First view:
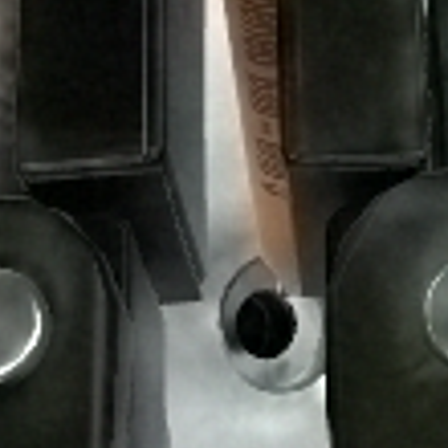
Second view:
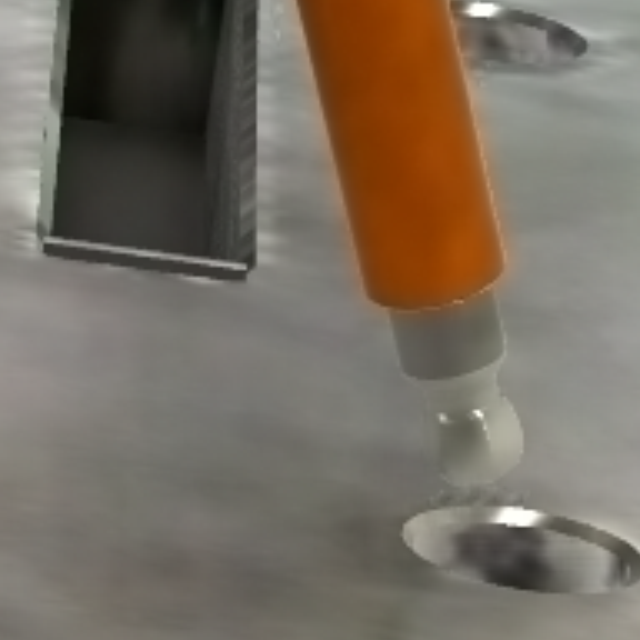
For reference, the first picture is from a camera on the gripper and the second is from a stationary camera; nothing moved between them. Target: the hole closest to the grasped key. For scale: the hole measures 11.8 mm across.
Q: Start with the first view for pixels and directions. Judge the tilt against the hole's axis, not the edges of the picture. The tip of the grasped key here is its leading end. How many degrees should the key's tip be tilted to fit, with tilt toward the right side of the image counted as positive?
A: -16°
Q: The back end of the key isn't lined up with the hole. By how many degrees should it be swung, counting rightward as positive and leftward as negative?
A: +16°
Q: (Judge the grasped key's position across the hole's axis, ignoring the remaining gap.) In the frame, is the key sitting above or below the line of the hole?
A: Above
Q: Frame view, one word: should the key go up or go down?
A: down
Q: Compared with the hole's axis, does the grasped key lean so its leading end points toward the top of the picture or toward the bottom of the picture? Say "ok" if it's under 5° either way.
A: Down
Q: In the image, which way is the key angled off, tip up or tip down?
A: Tip down
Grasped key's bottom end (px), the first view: [301, 276]
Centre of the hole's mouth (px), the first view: [281, 321]
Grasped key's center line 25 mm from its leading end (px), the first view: [292, 190]
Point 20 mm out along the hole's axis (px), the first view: [331, 313]
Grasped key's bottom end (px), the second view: [479, 471]
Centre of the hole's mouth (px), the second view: [524, 549]
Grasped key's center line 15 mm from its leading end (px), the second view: [421, 217]
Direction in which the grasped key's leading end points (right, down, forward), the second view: [0.20, 0.88, 0.44]
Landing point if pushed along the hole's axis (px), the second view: [471, 522]
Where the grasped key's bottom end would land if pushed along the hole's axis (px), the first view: [294, 277]
